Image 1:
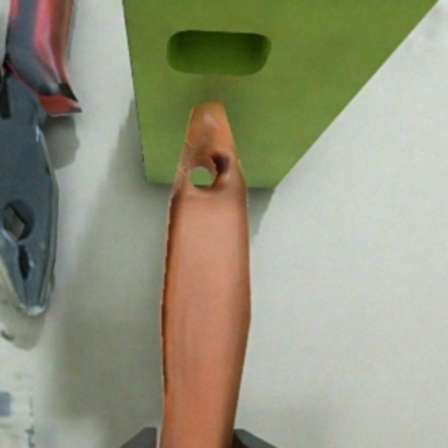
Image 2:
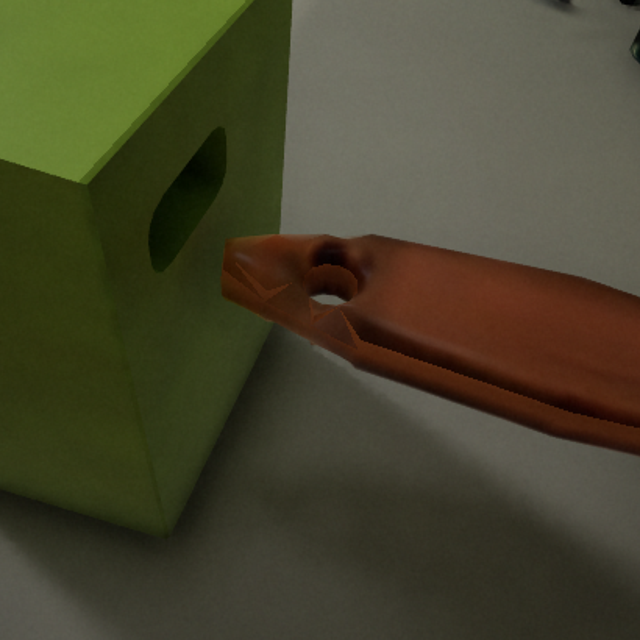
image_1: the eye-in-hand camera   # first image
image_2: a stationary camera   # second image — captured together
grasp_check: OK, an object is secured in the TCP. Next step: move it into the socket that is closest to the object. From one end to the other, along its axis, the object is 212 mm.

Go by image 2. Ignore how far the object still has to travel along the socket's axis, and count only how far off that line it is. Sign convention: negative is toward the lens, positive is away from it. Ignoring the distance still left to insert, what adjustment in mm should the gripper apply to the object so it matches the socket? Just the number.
-9
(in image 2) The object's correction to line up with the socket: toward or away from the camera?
Toward
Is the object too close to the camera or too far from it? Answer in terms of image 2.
Too far
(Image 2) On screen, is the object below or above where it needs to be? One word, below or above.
below
